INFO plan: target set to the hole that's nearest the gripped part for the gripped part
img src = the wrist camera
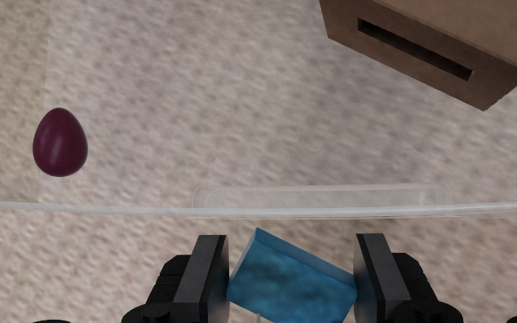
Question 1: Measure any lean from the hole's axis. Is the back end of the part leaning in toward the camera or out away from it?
away
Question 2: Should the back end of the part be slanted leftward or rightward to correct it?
It should be slanted rightward.
